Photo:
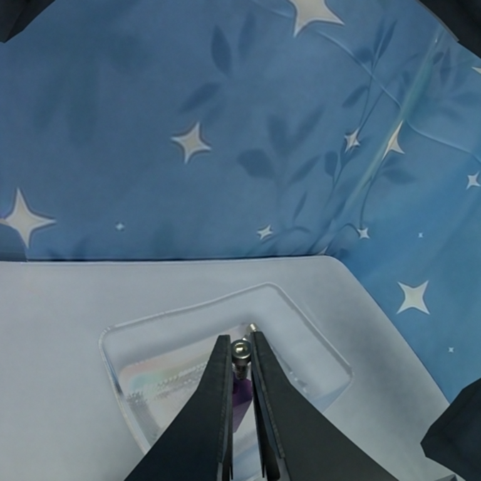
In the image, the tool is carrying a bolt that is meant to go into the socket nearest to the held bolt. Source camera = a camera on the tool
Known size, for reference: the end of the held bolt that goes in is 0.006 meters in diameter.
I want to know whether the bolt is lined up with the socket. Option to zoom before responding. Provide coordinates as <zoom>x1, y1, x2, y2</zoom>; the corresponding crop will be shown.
<zoom>190, 330, 290, 430</zoom>
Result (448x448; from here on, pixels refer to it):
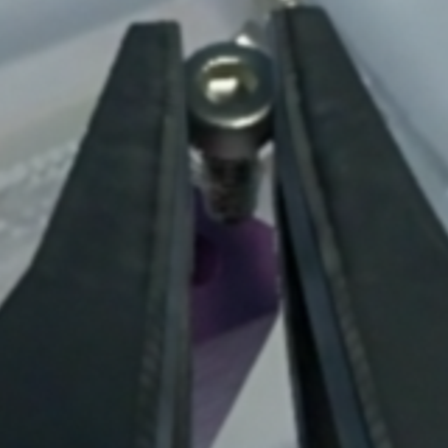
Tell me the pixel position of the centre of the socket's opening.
(185, 257)
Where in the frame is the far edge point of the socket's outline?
(195, 231)
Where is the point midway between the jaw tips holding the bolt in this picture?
(226, 50)
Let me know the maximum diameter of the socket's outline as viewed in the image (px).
75 px
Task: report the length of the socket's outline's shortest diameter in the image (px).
56 px
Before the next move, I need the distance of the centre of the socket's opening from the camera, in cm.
12.5 cm
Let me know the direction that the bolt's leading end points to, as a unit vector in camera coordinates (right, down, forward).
[0.01, 0.84, 0.55]
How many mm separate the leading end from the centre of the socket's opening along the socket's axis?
5.4 mm
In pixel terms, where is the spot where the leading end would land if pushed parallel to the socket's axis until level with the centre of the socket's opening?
(220, 231)
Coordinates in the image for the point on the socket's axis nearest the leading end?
(194, 230)
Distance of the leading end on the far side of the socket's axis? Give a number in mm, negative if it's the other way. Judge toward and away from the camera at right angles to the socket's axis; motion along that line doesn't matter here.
+5.4
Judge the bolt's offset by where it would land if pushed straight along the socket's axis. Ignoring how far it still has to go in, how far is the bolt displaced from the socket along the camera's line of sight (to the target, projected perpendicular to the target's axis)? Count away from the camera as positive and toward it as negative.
+5.4 mm
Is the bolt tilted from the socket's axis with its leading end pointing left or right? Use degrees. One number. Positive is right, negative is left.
+9
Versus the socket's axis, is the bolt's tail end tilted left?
Yes
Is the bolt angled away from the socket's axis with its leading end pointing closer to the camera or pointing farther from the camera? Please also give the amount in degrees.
Farther, 17 degrees
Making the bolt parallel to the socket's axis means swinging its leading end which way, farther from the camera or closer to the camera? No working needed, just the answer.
Closer
